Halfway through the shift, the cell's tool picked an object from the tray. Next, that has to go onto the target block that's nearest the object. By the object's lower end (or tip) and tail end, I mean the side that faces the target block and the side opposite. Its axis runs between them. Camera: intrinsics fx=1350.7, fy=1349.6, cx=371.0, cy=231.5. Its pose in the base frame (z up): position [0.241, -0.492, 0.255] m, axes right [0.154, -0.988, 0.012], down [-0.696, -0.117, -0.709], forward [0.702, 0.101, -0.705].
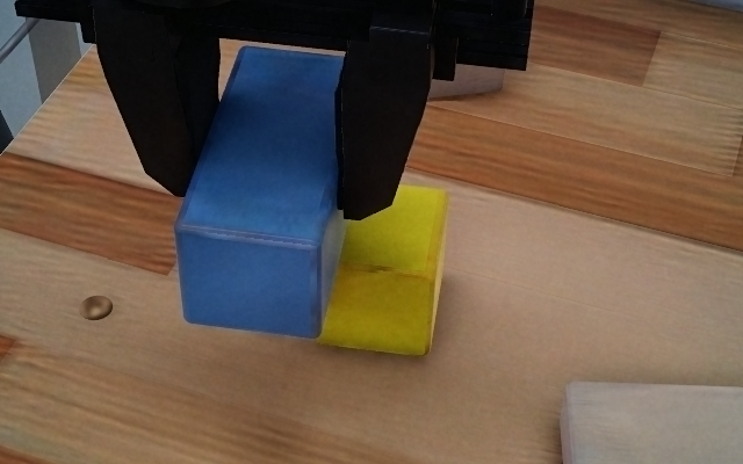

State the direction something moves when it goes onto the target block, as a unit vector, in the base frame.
[0.00, 0.00, -1.00]
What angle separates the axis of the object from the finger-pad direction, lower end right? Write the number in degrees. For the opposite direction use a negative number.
0
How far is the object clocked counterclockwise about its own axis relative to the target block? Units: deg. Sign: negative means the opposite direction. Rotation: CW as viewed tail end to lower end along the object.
0
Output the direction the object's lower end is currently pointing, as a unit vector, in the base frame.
[-0.01, 0.01, -1.00]
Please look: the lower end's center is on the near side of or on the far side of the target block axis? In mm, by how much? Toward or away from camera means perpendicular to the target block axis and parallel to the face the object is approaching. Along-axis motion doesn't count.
15.0 mm to the near side
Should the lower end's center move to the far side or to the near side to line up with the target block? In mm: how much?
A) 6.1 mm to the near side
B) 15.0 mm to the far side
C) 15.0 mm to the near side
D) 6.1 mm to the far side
B
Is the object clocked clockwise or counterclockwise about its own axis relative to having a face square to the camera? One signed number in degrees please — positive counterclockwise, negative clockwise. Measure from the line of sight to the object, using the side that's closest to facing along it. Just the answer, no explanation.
-13
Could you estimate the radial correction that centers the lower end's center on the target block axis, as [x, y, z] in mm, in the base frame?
[19.0, -20.1, 0.0]
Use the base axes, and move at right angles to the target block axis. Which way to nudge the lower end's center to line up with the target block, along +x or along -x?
+x
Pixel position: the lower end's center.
(279, 233)
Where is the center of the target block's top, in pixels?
(381, 223)
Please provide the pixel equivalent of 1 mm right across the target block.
4.2
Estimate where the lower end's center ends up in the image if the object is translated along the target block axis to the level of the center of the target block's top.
(281, 270)
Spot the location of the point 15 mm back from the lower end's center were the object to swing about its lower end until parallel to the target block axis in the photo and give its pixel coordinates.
(277, 183)
